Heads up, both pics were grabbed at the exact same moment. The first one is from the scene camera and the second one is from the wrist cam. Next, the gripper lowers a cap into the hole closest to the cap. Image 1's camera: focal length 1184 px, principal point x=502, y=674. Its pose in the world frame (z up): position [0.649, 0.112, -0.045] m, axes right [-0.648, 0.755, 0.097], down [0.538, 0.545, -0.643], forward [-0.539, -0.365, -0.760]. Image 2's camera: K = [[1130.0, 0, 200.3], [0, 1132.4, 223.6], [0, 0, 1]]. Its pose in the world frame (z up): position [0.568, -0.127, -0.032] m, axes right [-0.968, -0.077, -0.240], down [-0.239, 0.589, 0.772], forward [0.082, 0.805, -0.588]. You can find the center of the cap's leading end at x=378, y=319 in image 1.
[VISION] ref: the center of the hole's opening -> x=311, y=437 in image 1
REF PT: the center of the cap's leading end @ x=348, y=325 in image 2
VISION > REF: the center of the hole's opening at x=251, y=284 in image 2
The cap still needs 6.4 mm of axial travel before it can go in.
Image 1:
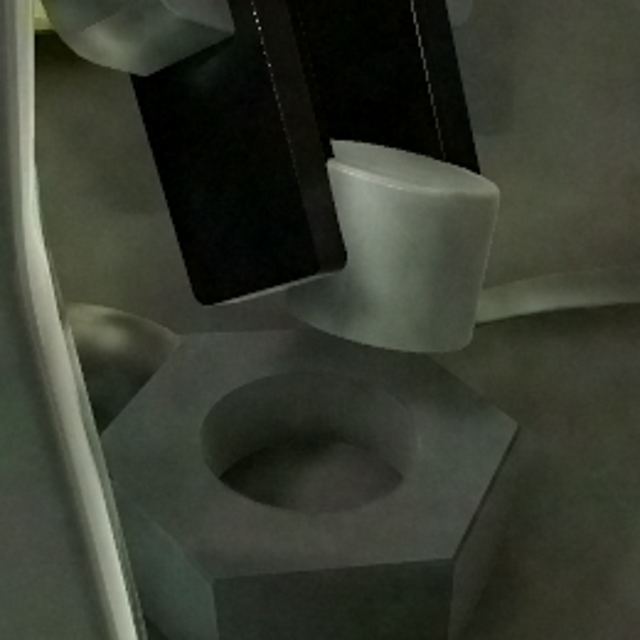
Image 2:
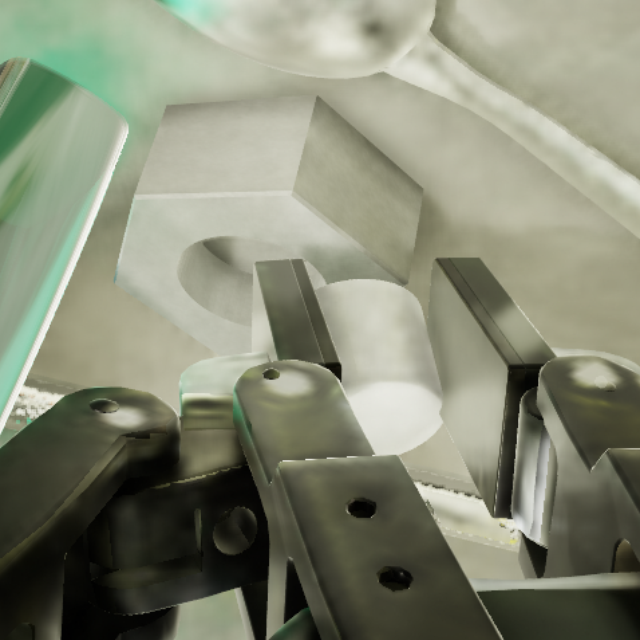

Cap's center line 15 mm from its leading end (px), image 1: x=400, y=192
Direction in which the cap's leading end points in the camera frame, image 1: [-0.22, 0.83, 0.50]
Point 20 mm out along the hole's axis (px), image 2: x=224, y=388
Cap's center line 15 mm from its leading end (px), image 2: x=366, y=406
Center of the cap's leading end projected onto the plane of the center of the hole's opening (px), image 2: x=354, y=292
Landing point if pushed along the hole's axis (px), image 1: x=377, y=363
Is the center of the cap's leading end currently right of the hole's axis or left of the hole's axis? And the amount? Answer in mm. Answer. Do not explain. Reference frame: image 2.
Right, 16 mm
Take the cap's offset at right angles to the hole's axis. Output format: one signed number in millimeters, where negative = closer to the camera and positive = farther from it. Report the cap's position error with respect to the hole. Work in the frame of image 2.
-5
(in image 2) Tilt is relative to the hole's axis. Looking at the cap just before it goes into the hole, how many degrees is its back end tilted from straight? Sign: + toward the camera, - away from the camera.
+5.7°
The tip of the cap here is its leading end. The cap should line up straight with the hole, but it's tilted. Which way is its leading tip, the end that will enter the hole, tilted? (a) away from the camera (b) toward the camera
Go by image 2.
a
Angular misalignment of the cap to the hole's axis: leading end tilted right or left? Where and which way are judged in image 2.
Left
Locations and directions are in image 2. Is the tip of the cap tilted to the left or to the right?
The tip is tilted to the left.
